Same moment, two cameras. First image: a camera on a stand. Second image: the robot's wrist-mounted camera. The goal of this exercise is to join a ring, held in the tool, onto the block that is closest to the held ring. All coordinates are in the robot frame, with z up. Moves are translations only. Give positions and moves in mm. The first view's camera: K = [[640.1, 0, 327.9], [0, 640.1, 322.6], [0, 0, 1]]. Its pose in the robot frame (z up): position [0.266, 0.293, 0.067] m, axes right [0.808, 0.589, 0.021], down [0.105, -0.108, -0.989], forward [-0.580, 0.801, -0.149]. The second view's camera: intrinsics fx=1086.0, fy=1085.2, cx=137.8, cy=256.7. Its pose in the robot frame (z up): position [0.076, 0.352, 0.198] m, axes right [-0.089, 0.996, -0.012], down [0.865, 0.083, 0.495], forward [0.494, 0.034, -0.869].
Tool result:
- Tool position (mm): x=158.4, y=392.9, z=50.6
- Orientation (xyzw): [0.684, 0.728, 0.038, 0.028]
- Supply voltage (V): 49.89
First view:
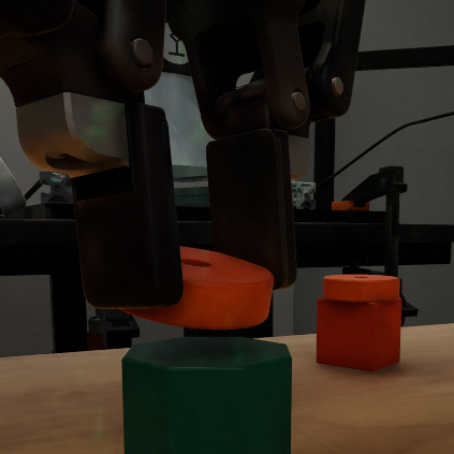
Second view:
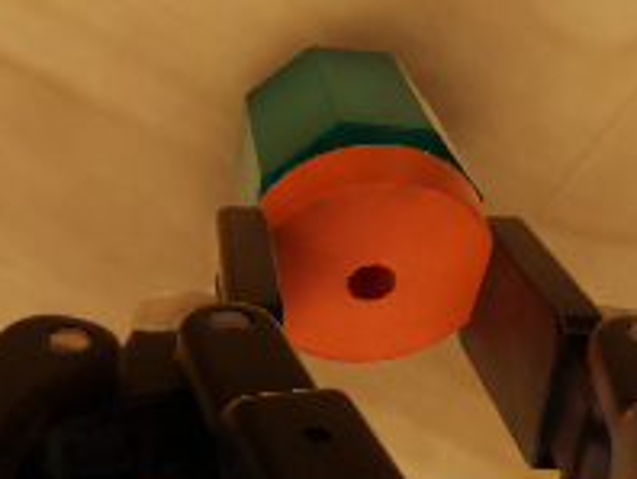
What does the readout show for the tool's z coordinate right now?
50.6 mm
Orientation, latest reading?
[0.684, 0.728, 0.038, 0.028]
